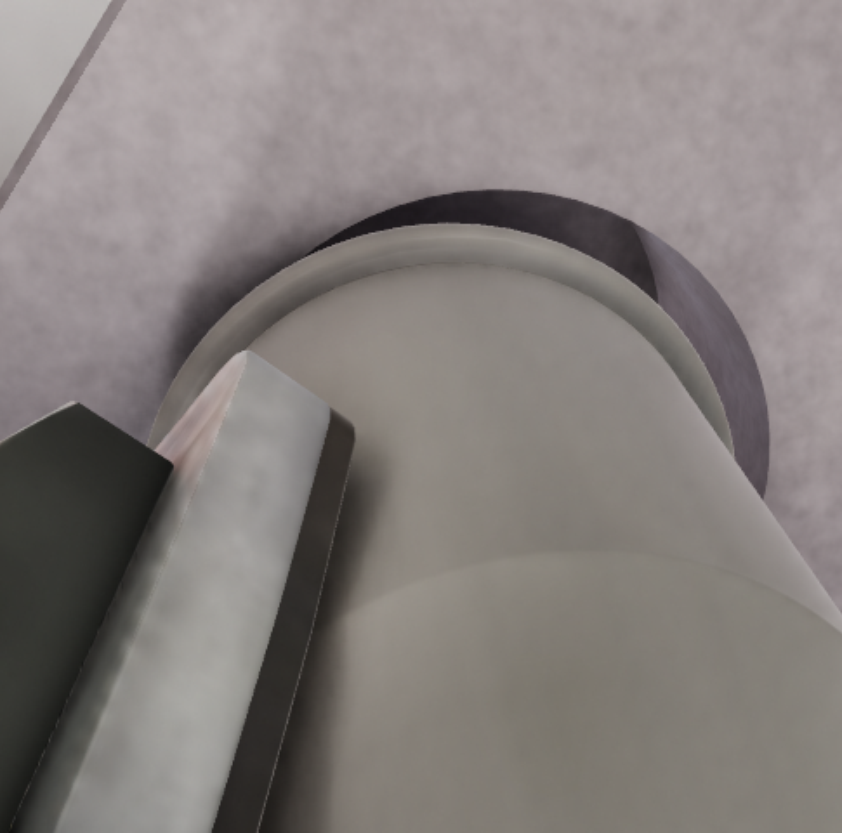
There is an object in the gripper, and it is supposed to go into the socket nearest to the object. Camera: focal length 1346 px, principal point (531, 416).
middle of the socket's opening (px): (491, 477)
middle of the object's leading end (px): (444, 507)
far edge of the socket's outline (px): (558, 713)
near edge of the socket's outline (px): (412, 201)
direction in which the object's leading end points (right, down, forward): [-0.16, -0.34, 0.93]
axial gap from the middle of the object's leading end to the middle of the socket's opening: 3.2 mm
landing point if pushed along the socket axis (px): (440, 490)

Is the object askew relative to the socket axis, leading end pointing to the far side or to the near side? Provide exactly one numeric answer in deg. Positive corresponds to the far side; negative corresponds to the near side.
0

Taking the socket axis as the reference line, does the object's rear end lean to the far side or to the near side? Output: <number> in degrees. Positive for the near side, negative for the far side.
0
